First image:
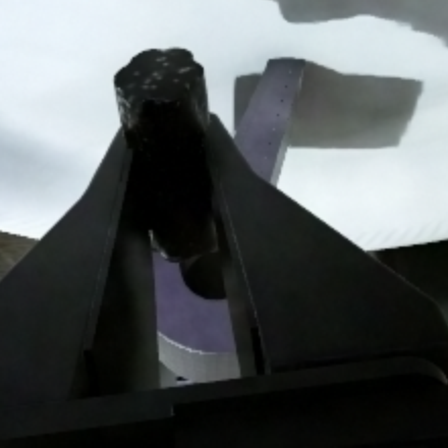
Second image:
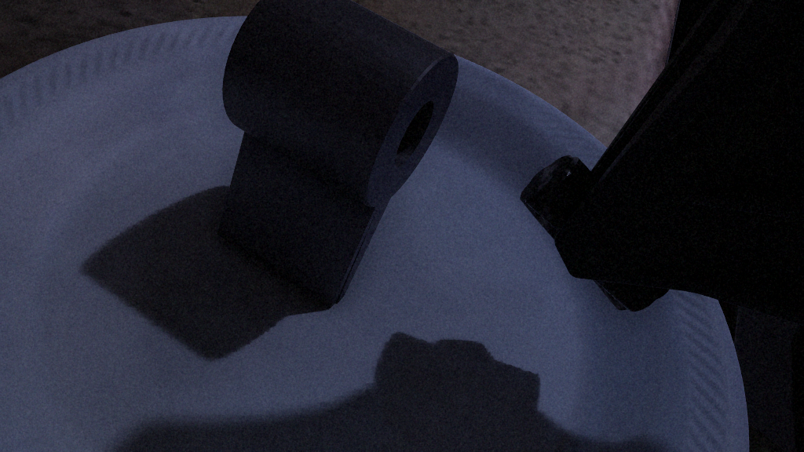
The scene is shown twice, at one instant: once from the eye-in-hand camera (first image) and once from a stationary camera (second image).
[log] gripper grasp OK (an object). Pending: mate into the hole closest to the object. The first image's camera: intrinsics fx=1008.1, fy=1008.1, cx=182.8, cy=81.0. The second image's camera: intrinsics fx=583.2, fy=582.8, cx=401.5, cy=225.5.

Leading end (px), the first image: [184, 233]
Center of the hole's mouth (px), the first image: [216, 260]
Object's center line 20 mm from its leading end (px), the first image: [171, 153]
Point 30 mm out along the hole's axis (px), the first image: [216, 217]
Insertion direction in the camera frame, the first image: [0.03, 0.43, 0.90]
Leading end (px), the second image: [546, 177]
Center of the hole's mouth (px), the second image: [414, 134]
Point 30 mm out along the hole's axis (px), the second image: [526, 198]
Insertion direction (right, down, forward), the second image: [-0.84, -0.51, 0.20]
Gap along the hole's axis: 3.13 cm
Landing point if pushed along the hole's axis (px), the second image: [430, 112]
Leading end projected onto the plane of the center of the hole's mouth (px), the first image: [189, 275]
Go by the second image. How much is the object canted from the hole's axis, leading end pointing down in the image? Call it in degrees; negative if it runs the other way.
-18
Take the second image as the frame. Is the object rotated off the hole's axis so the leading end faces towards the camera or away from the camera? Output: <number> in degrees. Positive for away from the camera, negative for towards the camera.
-22
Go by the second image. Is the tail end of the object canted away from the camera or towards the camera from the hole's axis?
Away
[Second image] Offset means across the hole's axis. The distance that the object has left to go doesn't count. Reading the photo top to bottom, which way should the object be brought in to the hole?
Toward the bottom
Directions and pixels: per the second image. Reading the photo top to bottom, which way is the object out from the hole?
Toward the top
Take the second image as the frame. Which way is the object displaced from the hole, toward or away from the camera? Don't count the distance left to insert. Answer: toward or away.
away
